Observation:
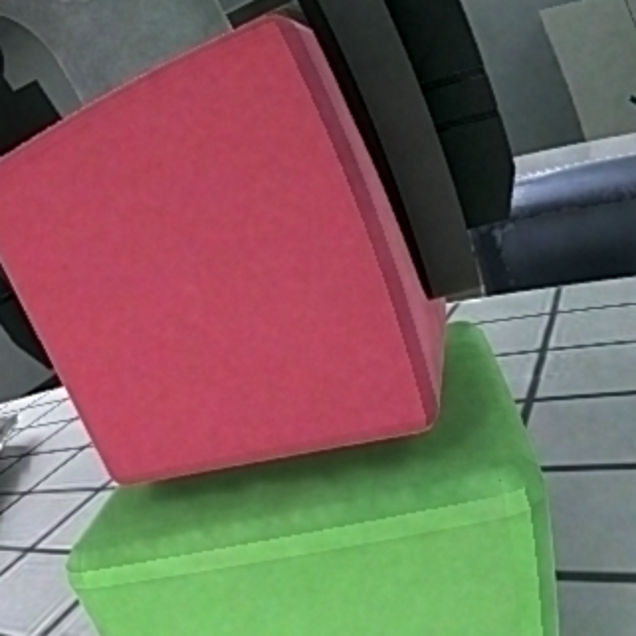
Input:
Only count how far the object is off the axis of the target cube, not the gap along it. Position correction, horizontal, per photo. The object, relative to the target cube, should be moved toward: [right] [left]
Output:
Left

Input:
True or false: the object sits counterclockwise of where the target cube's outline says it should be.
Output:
False.

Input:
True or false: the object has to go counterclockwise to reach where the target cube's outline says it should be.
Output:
True.

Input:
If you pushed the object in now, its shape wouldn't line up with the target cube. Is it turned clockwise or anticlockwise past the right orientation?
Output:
It's turned clockwise past it.

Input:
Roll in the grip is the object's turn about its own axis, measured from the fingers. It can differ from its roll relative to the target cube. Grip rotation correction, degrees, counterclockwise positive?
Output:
+6.7°
